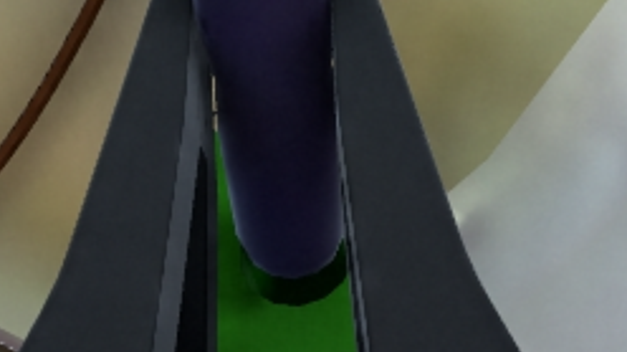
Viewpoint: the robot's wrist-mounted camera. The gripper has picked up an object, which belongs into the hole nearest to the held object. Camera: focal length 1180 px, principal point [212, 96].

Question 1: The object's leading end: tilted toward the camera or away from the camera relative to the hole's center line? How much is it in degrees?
toward, 4°

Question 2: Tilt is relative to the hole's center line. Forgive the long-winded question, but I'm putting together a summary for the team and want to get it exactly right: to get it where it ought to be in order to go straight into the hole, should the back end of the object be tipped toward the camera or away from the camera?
Toward

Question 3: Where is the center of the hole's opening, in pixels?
[295, 251]

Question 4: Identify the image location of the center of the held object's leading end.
[292, 240]

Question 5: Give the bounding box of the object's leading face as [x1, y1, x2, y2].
[244, 199, 341, 284]

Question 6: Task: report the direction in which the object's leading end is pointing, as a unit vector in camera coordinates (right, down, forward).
[0.11, 0.63, 0.77]

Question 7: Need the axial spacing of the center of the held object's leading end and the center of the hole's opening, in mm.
3.2 mm

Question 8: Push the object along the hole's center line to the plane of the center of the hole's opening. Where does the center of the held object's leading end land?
[296, 252]
